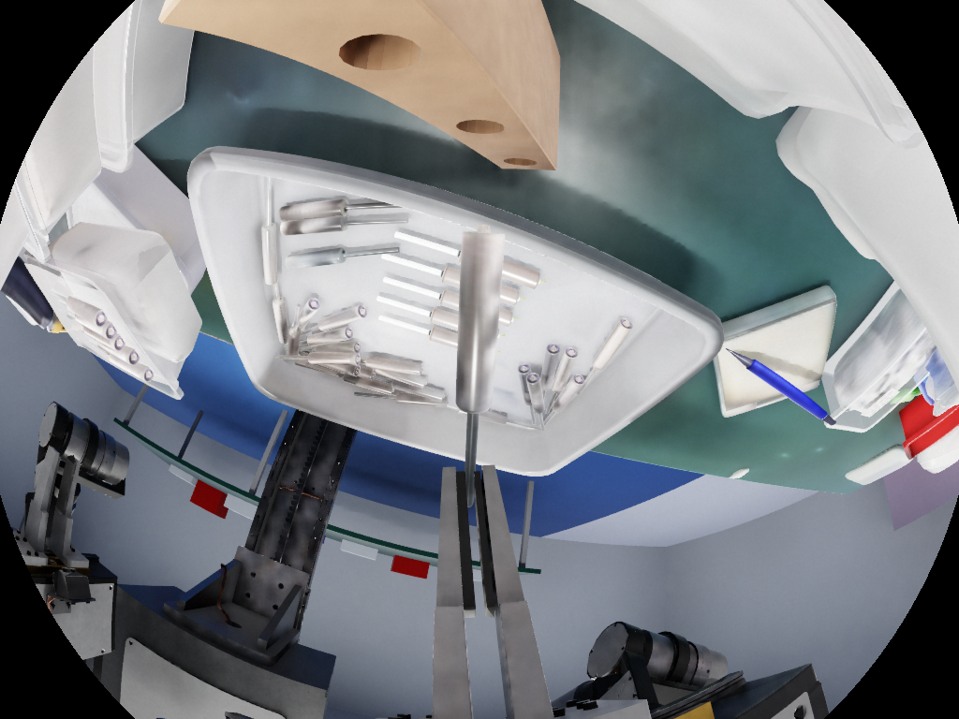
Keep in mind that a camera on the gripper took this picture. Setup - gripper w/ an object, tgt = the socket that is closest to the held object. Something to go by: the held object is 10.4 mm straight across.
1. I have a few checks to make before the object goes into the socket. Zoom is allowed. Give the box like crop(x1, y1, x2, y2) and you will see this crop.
crop(330, 110, 640, 420)
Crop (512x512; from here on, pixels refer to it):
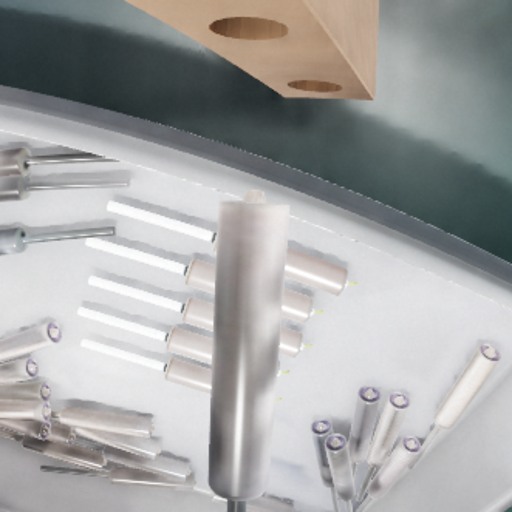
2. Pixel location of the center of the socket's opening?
(249, 29)
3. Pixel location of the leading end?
(254, 189)
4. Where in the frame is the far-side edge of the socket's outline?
(249, 39)
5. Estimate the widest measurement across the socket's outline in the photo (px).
81 px
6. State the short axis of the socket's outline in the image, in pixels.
23 px
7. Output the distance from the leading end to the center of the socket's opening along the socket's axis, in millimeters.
24 mm
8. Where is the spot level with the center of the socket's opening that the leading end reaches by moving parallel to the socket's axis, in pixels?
(263, 38)
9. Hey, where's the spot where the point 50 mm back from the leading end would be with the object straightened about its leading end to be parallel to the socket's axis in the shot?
(238, 491)
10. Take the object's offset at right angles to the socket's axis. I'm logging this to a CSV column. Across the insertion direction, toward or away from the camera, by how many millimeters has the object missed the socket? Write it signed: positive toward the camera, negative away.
-4
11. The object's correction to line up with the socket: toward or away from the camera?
Toward
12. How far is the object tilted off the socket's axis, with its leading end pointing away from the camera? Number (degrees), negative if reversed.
-1
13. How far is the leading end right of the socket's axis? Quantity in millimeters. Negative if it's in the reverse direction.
2
